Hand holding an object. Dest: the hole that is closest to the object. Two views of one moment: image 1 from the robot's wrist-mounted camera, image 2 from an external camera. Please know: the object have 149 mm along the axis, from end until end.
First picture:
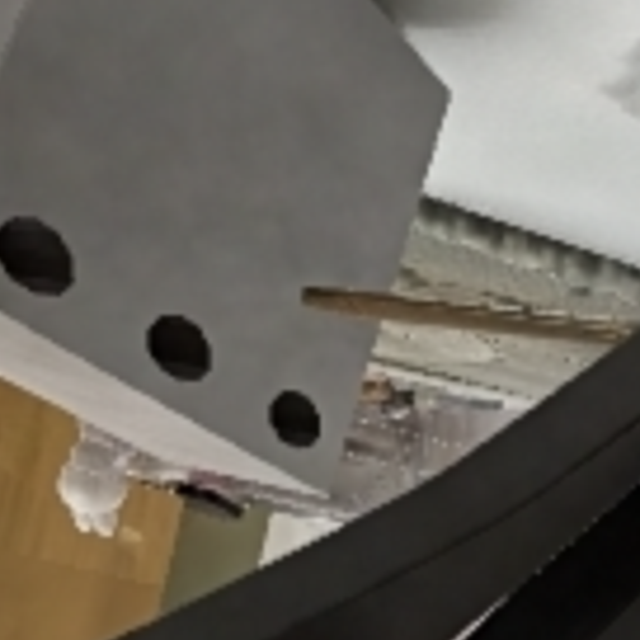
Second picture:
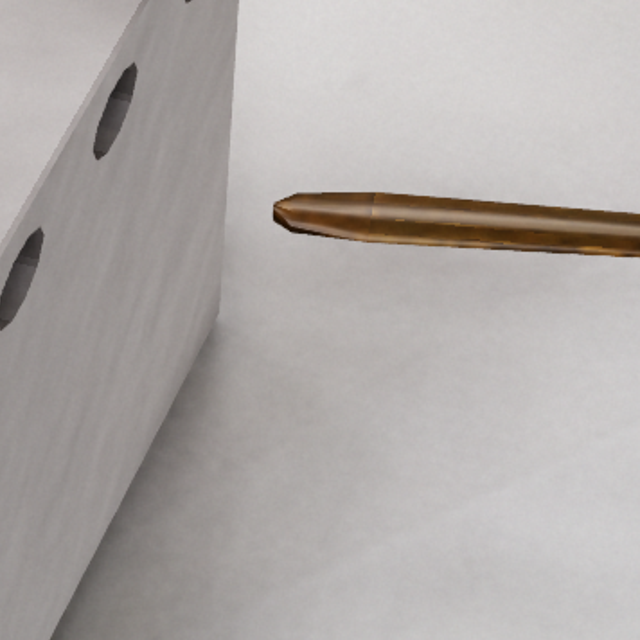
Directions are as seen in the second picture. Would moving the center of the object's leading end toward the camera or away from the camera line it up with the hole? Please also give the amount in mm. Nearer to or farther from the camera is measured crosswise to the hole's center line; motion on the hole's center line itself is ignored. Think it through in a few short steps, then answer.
The second picture: leading end at (273, 211), hole at (115, 112)
The first picture: leading end at (307, 298), hole at (180, 348)
Let g be the gap along the axis, d the offset away from the second picture's camera, and s the offset downward in the second picture
s ≈ 5.8 mm
In the second picture it looks 17.3 mm out along the axis: 0.97 g + 0.24 d = 17.3
In the first picture it looks -8.0 mm across the axis (down is positive): -0.82 d - 0.57 s = -8.0
Solving: g = 16.4 mm, d = 5.7 mm
Answer: toward, 5.7 mm

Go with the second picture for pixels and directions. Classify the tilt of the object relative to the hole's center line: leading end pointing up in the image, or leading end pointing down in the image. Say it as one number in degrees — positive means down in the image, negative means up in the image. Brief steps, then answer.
Leading end at (273, 211)
30 mm back along its center line: (578, 230)
If it were straight, that would be at (566, 283)
The difference has a component of 53.8 px up in the image
At about 10.24 px/mm, that's 53.8 / 10.24 = 5.3 mm
Its back end leans asin(5.3 / 30) = 10° that way, so its leading end points down in the image
Answer: +10

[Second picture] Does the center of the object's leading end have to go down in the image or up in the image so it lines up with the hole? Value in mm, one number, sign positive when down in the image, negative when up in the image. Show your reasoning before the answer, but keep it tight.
Leading end at (273, 211), hole at (115, 112)
Gap along the axis ≈ 16.4 mm
Pushed straight in, it lands at (114, 172)
Its miss has a component of 58.7 px down in the image
Scale that way ≈ 10.19 px/mm
Offset = 58.7 / 10.19 = 5.8 mm
Answer: -5.8

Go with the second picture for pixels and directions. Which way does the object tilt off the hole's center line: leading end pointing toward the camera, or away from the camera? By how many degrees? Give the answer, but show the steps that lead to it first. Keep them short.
If it were straight, the object would be seen about 78° from end-on
It's seen about 84° from end-on
Its back end leans 84 - 78 = 6° away from the camera, so its leading end points toward the camera
Answer: toward, 6 degrees

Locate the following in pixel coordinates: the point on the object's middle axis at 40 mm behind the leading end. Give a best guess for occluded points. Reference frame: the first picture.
(589, 332)

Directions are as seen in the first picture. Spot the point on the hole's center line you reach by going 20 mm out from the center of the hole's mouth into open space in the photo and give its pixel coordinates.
(314, 369)

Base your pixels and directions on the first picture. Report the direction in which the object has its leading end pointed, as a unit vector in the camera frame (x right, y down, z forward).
[-0.70, -0.05, 0.71]

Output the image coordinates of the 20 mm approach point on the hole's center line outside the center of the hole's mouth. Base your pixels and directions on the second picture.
(310, 159)

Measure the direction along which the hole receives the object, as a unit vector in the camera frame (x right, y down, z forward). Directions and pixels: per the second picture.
[-0.96, -0.23, 0.15]

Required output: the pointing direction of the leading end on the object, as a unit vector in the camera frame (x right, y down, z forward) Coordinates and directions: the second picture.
[-1.00, -0.06, 0.04]

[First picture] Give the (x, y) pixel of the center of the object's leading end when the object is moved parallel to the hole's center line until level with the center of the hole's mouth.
(198, 284)

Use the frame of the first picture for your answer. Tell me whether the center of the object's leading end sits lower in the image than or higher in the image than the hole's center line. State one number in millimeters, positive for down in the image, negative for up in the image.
-8.0

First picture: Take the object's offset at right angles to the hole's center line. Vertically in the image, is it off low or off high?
High
